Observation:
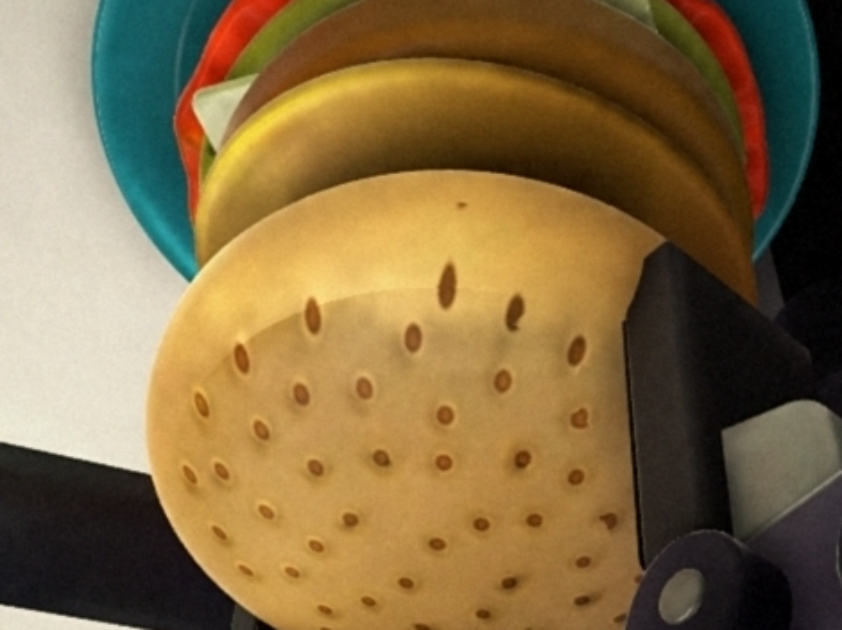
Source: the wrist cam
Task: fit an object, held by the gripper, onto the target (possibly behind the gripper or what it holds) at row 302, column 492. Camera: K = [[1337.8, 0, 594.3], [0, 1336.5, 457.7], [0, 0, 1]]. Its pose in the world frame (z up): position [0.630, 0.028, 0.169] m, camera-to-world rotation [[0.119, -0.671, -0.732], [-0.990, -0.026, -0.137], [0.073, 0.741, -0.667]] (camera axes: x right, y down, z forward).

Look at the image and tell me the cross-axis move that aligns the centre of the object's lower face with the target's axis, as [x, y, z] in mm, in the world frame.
[3.5, -3.1, 0.0]
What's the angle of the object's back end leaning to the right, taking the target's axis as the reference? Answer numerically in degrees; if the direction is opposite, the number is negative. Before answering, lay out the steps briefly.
Leading end at (466, 419)
20 mm back along its center line: (452, 548)
If it were straight, that would be at (468, 557)
The difference has a component of 15.2 px to the left
At about 9.63 px/mm, that's 15.2 / 9.63 = 1.6 mm
Its back end leans asin(1.6 / 20) = 5° that way, so its leading end points to the right
So: -5
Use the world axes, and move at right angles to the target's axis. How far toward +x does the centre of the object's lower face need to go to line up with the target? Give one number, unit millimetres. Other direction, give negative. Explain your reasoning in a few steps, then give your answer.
Move to the right ≈ 3.3 mm, along [0.07, -1.00, 0.00]
Move away from the viewer ≈ -3.3 mm, along [-1.00, -0.07, 0.00]
x: 3.3 × 0.07 + -3.3 × -1.0 = 3.5 mm
So: 3.5
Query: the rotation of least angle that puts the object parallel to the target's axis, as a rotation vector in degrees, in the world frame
[5, -4, 0]
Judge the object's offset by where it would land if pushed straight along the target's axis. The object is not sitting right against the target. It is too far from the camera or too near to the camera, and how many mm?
Too far from the camera, by 3.3 mm.
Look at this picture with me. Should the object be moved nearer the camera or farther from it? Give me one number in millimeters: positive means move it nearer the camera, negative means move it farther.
+3.3 mm
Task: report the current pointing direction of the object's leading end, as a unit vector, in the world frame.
[-0.07, -0.08, -0.99]
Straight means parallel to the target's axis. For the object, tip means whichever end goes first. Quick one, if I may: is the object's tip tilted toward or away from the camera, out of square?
Away
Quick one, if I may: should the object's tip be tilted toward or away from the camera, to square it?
Toward
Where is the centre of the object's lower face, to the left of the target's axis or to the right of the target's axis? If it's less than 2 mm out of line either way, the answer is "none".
Left
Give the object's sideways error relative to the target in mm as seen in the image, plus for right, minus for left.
-3.3 mm
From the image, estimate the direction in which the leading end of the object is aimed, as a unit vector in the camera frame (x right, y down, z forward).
[0.00, -0.69, 0.72]
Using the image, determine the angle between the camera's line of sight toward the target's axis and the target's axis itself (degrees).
41°
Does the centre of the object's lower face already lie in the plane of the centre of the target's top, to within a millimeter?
No
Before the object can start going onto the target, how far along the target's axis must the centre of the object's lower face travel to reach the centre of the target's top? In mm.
16.5 mm
